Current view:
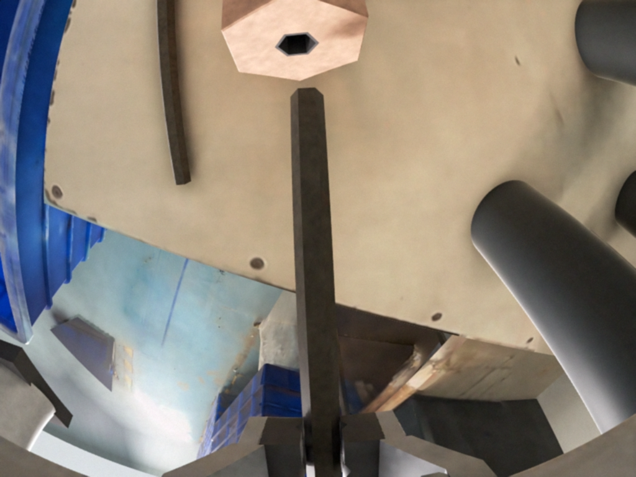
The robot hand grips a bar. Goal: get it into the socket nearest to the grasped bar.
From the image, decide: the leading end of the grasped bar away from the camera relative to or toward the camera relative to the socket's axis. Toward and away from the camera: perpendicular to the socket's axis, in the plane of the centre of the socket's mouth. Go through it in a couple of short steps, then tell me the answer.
Leading end at (306, 95), socket at (296, 44)
Gap along the axis ≈ 16.8 mm
Pushed straight in, it lands at (302, 52)
Its miss has a component of 8.3 px away from the camera
Scale that way ≈ 1.73 px/mm
Offset = 8.3 / 1.73 = 4.8 mm
Answer: Away
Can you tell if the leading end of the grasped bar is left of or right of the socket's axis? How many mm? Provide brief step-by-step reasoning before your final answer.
Leading end at (306, 95), socket at (296, 44)
Gap along the axis ≈ 16.8 mm
Pushed straight in, it lands at (302, 52)
Its miss has a component of 4.3 px right
Scale that way ≈ 3.15 px/mm
Offset = 4.3 / 3.15 = 1.4 mm
Answer: 1.4 mm right
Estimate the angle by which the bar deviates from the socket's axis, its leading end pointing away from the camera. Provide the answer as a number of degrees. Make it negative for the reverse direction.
+7
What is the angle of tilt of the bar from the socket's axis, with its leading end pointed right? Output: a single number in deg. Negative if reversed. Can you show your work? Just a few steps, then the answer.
Leading end at (306, 95)
50 mm back along its center line: (313, 260)
If it were straight, that would be at (324, 260)
The difference has a component of 10.5 px left
At about 3.68 px/mm, that's 10.5 / 3.68 = 2.9 mm
Its back end leans asin(2.9 / 50) = 3° that way, so its leading end points right
Answer: +3
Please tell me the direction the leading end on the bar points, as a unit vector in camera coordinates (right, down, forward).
[-0.05, -0.99, 0.14]
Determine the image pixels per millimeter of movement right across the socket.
3.2
